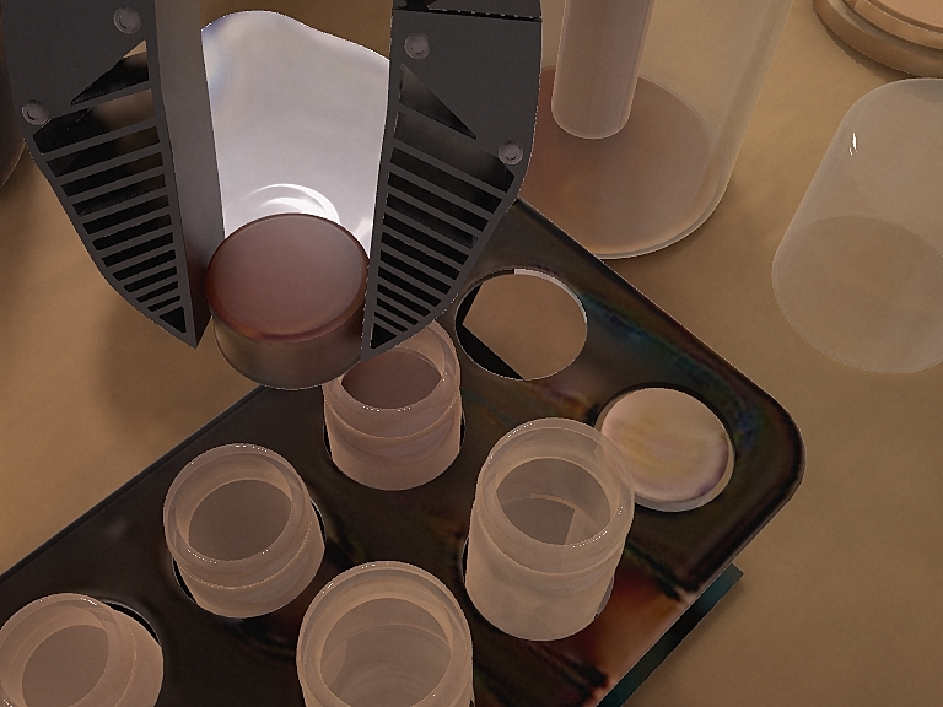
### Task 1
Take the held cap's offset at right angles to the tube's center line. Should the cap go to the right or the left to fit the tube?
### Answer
It should go to the right.
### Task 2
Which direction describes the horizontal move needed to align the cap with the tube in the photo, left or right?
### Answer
Right
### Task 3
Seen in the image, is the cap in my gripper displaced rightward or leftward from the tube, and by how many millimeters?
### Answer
Leftward, 16.8 mm
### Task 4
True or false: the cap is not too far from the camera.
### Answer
False
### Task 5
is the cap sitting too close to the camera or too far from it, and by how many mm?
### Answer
too far from the camera, 7.4 mm
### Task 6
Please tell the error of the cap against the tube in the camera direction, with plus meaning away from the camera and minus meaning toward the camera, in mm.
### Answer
+7.4 mm
